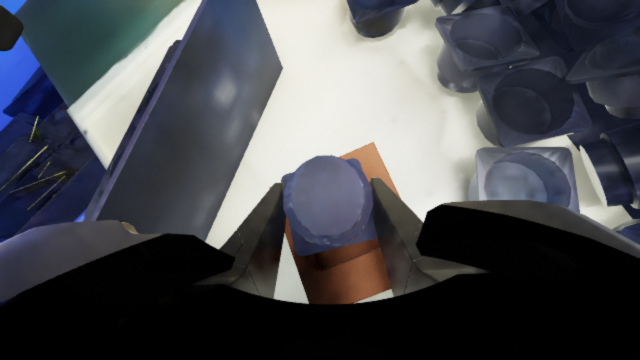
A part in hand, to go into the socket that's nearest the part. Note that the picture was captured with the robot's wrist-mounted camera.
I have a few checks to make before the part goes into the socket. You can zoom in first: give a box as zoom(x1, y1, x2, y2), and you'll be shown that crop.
zoom(230, 100, 480, 350)
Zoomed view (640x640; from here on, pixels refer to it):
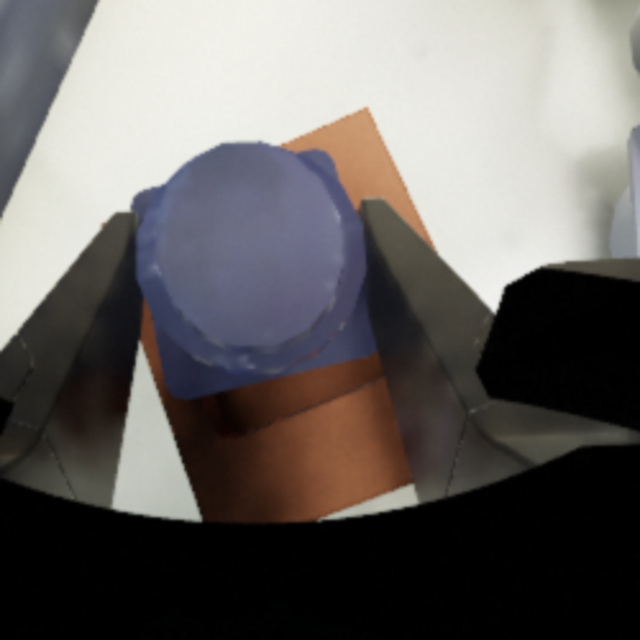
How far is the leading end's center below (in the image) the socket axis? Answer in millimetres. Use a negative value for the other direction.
-6
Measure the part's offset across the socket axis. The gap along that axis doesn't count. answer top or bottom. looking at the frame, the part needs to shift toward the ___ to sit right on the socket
bottom
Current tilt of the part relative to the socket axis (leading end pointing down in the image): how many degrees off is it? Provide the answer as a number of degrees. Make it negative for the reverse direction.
3
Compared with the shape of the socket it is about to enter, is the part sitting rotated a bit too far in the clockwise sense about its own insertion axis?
Yes
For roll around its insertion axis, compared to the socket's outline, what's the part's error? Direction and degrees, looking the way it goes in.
Clockwise 8°
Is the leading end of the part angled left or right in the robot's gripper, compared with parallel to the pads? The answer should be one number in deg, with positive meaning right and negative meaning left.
0
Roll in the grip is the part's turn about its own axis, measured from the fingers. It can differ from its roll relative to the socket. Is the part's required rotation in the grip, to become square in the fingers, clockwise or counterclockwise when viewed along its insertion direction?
Clockwise
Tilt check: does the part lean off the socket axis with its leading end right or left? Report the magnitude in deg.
Left, 7 degrees
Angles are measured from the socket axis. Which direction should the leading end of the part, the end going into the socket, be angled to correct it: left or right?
right
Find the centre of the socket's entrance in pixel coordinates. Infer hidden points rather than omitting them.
[277, 302]
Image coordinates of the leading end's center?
[252, 270]
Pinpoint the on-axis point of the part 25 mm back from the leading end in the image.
[249, 244]
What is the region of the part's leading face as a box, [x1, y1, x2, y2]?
[129, 148, 386, 403]
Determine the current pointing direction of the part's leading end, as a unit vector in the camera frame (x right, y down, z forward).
[0.06, 0.26, 0.96]
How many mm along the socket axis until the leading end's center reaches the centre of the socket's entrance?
Can't tell exactly from nearly end-on: about 4 to 19 mm. A look from the side would settle it.
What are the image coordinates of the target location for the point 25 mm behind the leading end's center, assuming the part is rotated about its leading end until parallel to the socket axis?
[229, 253]
